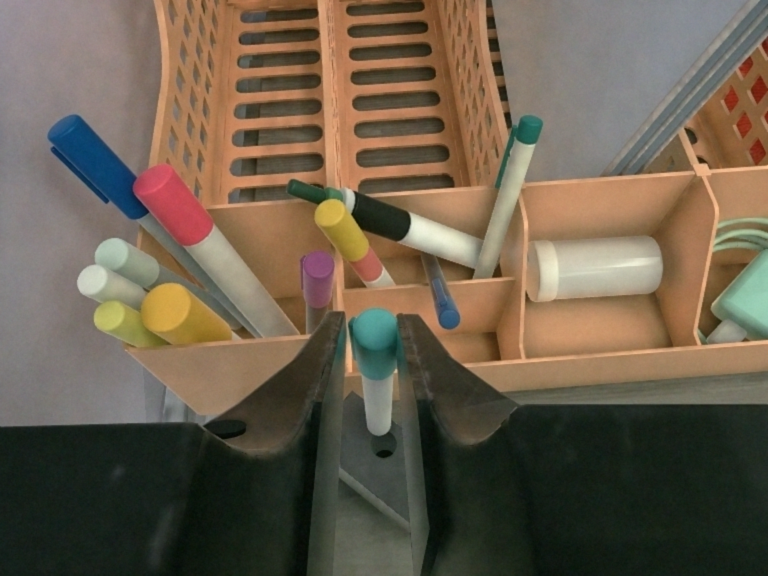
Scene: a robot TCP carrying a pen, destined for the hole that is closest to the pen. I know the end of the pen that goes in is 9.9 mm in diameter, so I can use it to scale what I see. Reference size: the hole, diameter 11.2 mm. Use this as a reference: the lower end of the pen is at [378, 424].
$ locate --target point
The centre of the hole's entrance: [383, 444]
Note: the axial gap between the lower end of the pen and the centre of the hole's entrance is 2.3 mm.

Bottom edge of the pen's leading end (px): [378, 436]
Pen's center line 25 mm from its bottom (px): [378, 409]
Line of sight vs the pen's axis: 12.8 degrees
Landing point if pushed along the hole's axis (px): [379, 425]
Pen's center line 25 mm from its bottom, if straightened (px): [377, 407]
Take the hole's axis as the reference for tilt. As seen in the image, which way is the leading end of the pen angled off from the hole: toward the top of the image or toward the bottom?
top
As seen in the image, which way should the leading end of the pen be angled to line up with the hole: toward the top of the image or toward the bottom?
bottom
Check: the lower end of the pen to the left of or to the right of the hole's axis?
Left
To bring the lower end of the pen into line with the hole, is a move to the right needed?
Yes
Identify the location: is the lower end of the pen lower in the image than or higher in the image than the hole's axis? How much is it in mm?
7.7 mm higher
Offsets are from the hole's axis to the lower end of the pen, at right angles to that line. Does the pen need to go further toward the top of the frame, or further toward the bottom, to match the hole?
Further toward the bottom
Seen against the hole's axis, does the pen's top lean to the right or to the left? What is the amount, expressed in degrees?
1.1 degrees right
